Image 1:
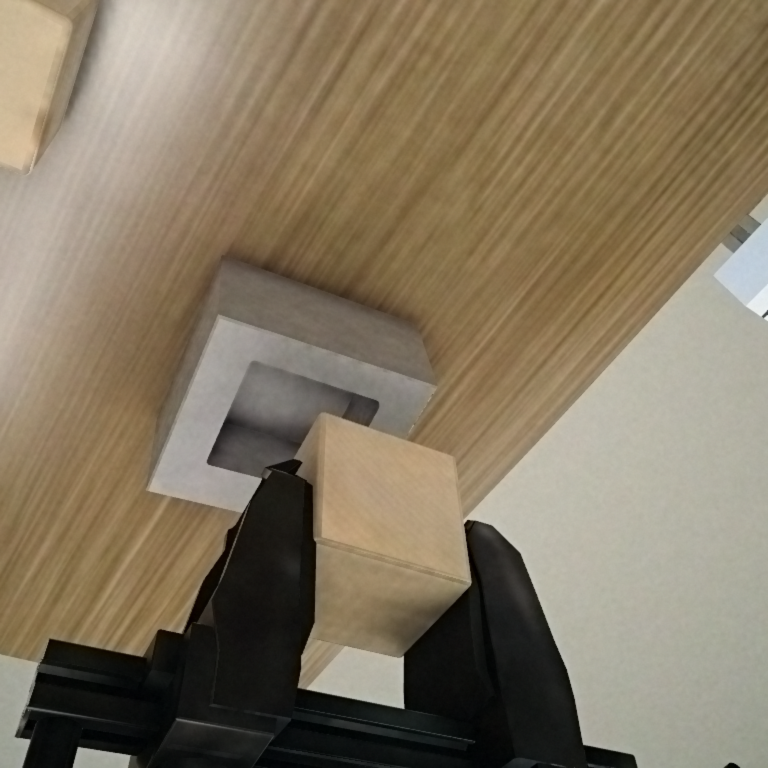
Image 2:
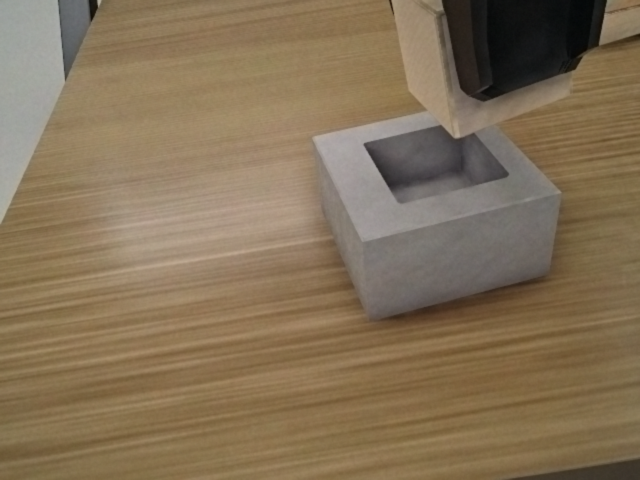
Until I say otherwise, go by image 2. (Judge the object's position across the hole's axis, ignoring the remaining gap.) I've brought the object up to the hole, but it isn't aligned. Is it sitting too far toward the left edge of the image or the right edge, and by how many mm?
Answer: The right edge, 13.0 mm
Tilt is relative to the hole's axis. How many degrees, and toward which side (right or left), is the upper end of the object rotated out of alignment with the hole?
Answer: 8.7° to the left
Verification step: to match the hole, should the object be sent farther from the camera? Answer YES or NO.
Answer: YES
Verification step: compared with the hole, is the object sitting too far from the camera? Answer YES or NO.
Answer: NO
